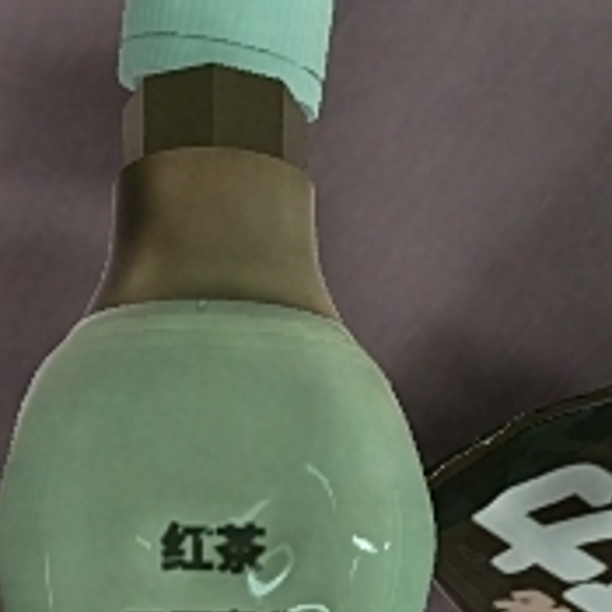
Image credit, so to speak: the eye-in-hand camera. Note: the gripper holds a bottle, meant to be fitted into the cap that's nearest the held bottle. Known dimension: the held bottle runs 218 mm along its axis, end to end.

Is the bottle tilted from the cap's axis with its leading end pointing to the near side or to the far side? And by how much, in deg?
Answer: 16° to the far side
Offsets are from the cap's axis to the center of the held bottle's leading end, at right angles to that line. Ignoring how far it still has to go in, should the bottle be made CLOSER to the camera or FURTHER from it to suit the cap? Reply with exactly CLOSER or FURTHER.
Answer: FURTHER
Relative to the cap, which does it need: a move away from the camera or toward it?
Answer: away
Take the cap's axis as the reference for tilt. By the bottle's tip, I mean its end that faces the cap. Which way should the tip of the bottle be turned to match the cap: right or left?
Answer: Right
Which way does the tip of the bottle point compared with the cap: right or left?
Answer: Left
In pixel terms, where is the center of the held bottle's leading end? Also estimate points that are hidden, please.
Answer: [214, 112]
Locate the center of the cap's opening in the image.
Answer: [218, 99]
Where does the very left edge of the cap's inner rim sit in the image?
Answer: [130, 82]
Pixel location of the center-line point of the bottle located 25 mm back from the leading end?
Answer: [213, 298]
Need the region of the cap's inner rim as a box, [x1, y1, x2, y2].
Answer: [131, 72, 304, 122]
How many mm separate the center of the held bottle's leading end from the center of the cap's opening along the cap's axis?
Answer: 4.7 mm
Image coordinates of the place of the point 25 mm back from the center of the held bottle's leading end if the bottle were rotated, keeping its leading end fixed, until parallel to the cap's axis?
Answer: [191, 303]
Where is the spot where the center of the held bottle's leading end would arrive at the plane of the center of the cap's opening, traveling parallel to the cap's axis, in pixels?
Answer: [219, 73]
